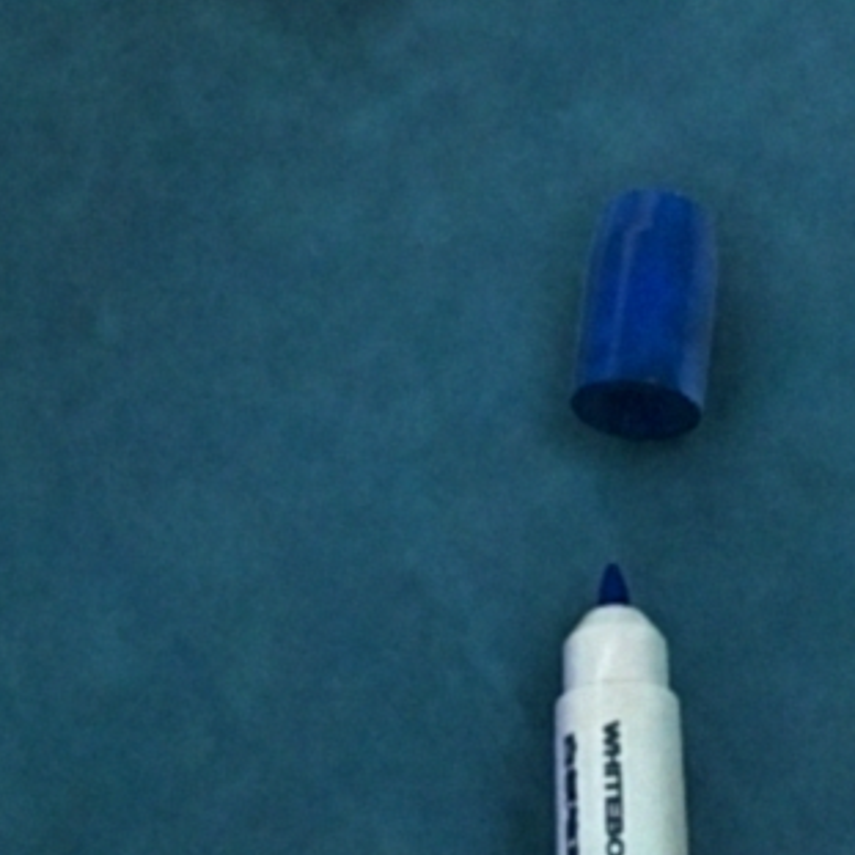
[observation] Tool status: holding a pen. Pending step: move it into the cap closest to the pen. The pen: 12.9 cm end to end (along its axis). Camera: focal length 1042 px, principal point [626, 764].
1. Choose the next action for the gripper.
Tilt the pen's tail end 7.4° left and 15.1° to the far side, pivoting on its leading end. Shift the pen 8 mm to the far side. Then guide it straight in.
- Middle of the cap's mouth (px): [635, 413]
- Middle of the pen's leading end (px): [612, 567]
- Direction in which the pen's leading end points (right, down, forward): [-0.04, -0.93, 0.36]
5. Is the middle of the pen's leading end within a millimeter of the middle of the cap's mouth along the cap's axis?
No
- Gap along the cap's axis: 26 mm
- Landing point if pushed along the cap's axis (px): [632, 385]
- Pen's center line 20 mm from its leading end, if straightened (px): [595, 715]
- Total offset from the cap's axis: 8 mm
